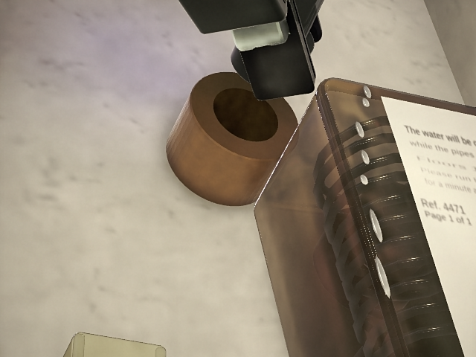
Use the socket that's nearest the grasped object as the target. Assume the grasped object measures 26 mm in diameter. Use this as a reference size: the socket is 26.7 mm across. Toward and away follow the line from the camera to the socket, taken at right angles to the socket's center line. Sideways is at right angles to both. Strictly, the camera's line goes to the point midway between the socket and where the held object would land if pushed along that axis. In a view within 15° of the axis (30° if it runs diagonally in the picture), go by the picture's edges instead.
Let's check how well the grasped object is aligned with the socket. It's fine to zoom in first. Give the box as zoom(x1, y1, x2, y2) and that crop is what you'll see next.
zoom(160, 0, 390, 230)
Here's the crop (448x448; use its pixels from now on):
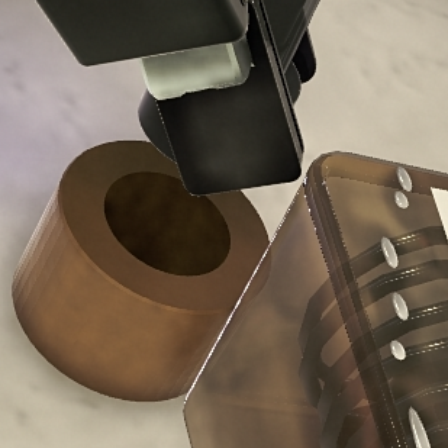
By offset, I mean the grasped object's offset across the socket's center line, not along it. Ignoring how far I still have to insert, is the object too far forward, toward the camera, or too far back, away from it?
It's too far forward.
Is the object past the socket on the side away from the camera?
No
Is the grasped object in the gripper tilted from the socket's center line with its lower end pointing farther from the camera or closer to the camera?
Closer
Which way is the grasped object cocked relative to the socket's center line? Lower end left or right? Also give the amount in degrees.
3° right
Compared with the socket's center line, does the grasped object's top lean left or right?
Left
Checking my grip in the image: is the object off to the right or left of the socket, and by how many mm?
Left, 2.7 mm
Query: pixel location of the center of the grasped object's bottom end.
[201, 133]
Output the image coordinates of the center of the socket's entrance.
[167, 223]
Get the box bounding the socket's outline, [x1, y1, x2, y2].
[103, 172, 230, 275]
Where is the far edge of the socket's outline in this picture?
[189, 184]
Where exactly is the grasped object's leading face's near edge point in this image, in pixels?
[181, 168]
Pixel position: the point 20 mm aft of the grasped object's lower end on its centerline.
[242, 48]
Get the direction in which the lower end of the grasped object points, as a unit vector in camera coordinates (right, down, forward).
[-0.35, 0.69, 0.63]
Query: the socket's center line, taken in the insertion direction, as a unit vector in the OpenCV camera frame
[-0.37, 0.62, 0.70]
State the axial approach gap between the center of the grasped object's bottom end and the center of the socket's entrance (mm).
24.1
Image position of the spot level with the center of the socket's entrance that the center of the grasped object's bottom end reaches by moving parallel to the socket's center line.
[153, 220]
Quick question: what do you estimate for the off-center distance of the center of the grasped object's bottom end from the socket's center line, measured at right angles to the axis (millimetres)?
3.0
